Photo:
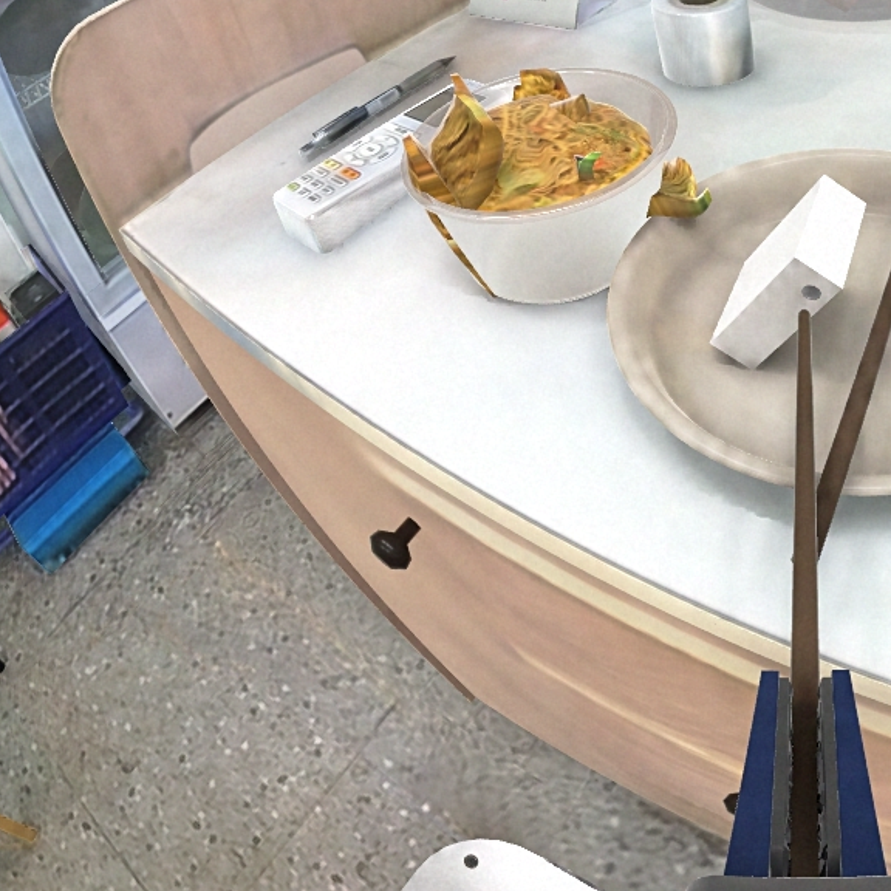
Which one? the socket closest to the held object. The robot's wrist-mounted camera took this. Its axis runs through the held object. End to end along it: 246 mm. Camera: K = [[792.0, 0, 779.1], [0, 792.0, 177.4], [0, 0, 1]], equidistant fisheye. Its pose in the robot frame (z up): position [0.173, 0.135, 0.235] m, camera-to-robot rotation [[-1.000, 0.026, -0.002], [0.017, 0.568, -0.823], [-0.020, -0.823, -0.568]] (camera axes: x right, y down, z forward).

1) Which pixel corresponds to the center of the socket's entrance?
(811, 292)
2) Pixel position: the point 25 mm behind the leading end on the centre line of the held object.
(804, 367)
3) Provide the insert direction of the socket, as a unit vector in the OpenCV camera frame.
[0.24, -0.55, 0.80]
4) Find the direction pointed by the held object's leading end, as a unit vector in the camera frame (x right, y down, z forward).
[0.02, -0.56, 0.83]
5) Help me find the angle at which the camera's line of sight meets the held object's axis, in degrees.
44 degrees
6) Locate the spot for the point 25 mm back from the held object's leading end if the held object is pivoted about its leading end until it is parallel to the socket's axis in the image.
(786, 366)
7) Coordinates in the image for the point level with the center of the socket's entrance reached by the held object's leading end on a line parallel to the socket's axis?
(812, 286)
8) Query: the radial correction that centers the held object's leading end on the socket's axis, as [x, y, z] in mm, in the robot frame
[0.3, -0.1, -3.1]
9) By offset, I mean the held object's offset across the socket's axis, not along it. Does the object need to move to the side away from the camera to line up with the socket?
Yes
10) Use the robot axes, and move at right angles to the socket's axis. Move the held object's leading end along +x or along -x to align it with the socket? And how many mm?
0 mm
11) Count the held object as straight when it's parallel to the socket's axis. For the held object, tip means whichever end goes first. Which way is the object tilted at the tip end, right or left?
Left
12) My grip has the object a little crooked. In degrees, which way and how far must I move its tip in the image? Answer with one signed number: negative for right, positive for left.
-13°
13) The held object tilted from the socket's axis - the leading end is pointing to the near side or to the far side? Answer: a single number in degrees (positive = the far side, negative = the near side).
+3
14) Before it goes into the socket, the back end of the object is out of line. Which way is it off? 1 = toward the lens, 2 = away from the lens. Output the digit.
1
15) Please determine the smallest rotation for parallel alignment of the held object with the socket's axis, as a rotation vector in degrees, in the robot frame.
[-1, 0, -13]
